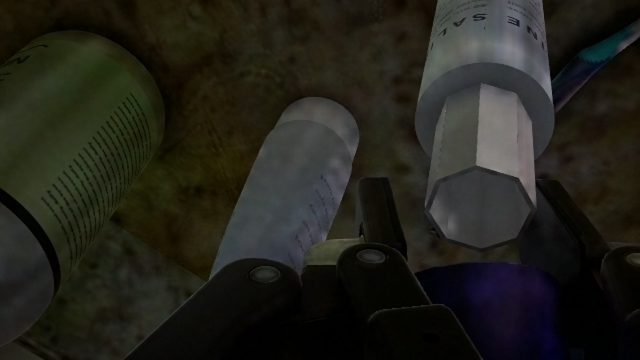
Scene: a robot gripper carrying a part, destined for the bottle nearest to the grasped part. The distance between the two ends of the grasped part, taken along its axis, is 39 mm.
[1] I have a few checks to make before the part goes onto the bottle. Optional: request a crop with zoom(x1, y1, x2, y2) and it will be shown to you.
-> zoom(260, 30, 590, 360)
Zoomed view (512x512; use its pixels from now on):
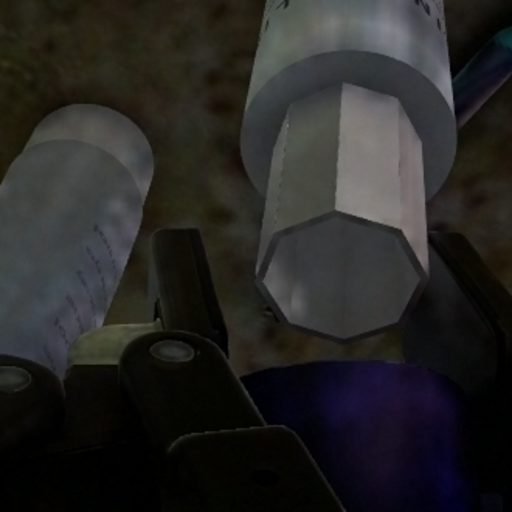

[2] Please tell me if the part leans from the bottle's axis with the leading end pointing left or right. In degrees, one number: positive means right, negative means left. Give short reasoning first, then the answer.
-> Leading end at [330, 407]
10 mm back along its center line: [336, 480]
If it were straight, that would be at [327, 462]
The difference has a component of 10.4 px right
At about 7.93 px/mm, that's 10.4 / 7.93 = 1.3 mm
Its rear end leans asin(1.3 / 10) = 7° that way, so its leading end points left
Answer: -7

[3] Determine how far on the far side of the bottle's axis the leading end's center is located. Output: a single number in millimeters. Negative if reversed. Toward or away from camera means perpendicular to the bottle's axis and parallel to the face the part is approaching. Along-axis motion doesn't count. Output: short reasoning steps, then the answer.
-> Leading end at [330, 407], bottle at [340, 280]
Gap along the axis ≈ 14.2 mm
Pushed straight on, it lands at [333, 338]
Its miss has a component of 58.2 px away from the camera
Scale that way ≈ 5.43 px/mm
Offset = 58.2 / 5.43 = 10.7 mm
Answer: +10.7

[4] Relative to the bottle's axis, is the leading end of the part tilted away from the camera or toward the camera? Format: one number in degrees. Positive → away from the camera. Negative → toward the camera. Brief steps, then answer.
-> If it were straight, the part would be seen about 44° from end-on
It's seen about 70° from end-on
Its rear end leans 70 - 44 = 26° away from the camera, so its leading end points toward the camera
Answer: -26
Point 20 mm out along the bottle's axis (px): [336, 378]
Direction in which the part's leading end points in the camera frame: [0.02, -0.87, 0.48]
